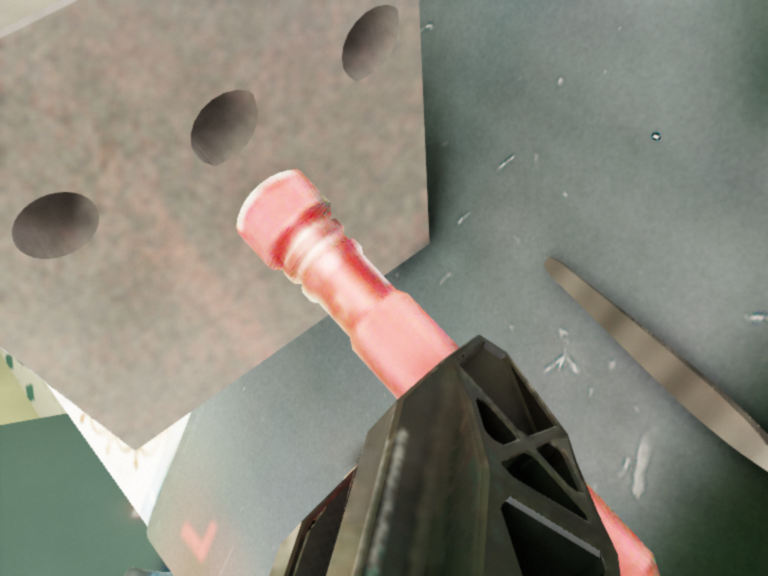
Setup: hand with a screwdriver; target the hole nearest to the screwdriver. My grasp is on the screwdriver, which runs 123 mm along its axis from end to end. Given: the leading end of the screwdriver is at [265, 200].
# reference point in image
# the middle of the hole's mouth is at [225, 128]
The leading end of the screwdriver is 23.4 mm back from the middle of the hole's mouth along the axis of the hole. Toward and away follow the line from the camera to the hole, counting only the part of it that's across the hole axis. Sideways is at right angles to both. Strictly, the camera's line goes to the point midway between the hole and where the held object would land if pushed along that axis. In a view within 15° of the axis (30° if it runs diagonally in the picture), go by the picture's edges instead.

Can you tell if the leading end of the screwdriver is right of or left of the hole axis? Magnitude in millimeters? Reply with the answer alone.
3.6 mm left

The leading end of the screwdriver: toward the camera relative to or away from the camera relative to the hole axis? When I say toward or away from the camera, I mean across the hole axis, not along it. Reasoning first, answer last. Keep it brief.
Leading end at [265, 200], hole at [225, 128]
Gap along the axis ≈ 23.4 mm
Pushed straight in, it lands at [200, 127]
Its miss has a component of 17.1 px toward the camera
Scale that way ≈ 3.96 px/mm
Offset = 17.1 / 3.96 = 4.3 mm
Final answer: Toward

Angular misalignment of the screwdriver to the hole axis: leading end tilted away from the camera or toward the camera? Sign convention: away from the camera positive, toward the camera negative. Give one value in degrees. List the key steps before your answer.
Leading end at [265, 200]
30 mm back along its center line: [378, 323]
If it were straight, that would be at [369, 315]
The difference has a component of 15.6 px away from the camera
At about 2.73 px/mm, that's 15.6 / 2.73 = 5.7 mm
Its back end leans asin(5.7 / 30) = 11° that way, so its leading end points toward the camera
Final answer: -11

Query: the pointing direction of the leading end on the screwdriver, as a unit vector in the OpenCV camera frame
[-0.66, -0.70, 0.27]

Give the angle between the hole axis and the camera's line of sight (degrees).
44

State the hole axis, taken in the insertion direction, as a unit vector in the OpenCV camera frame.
[-0.61, -0.65, 0.45]
